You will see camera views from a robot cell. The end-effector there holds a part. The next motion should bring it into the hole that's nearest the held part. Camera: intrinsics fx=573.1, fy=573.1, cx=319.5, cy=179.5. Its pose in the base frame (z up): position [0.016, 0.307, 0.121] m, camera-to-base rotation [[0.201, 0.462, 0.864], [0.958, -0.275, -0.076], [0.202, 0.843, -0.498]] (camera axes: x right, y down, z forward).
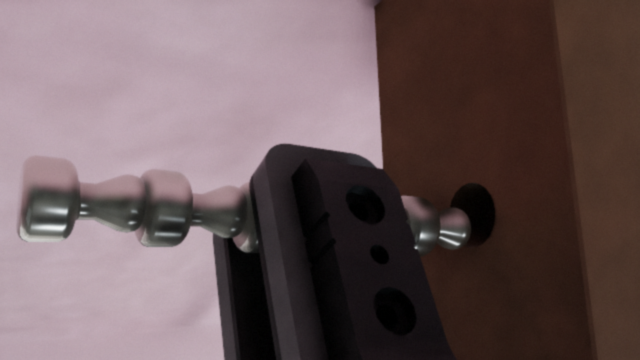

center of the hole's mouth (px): x=471, y=215
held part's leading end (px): x=459, y=228
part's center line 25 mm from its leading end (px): x=360, y=224
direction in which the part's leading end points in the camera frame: [0.86, 0.08, 0.50]
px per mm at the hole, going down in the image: 4.6
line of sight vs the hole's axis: 47°
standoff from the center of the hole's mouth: 4.9 mm
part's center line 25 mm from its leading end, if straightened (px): x=358, y=224
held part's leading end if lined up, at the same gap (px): x=453, y=214
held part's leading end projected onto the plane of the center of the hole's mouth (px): x=476, y=229

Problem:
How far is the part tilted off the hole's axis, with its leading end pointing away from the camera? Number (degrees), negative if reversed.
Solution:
2

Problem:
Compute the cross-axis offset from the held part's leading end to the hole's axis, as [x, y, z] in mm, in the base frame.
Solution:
[0.1, -0.1, -3.6]

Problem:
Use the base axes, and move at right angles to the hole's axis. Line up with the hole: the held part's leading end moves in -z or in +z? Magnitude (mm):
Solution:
3.6 mm -z

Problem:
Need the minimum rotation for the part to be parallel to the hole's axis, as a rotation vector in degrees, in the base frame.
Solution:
[1, 0, 2]

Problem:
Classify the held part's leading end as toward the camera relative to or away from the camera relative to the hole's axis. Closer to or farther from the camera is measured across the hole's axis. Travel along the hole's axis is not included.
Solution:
toward

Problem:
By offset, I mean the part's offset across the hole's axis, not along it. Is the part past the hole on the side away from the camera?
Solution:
No

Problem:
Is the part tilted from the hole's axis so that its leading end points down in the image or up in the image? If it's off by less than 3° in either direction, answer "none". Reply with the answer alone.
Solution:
none

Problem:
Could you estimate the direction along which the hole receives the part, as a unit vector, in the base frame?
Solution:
[0.62, 0.78, 0.00]
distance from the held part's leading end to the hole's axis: 3.6 mm
